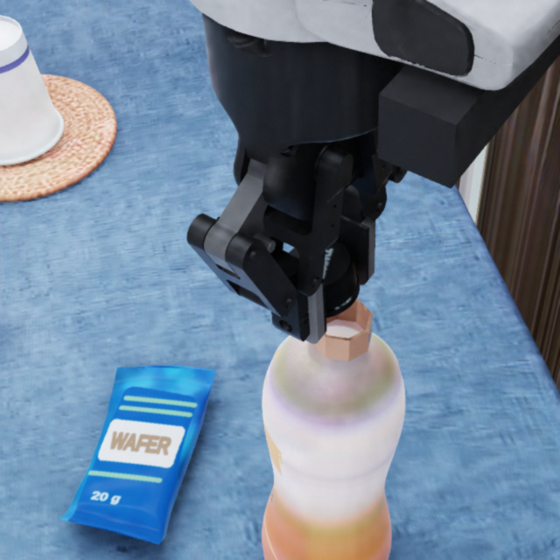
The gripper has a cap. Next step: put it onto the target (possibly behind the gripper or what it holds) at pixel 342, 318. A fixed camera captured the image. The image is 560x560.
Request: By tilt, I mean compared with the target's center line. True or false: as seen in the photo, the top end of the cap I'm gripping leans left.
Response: True

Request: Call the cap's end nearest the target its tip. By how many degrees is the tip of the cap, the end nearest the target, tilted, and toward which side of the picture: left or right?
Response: 10° to the right

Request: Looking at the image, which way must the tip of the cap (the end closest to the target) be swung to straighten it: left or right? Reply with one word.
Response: left

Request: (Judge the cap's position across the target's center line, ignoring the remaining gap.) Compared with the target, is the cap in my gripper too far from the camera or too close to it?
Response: It's too close to the camera.

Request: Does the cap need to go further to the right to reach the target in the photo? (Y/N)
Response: Y

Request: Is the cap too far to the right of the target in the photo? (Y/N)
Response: N
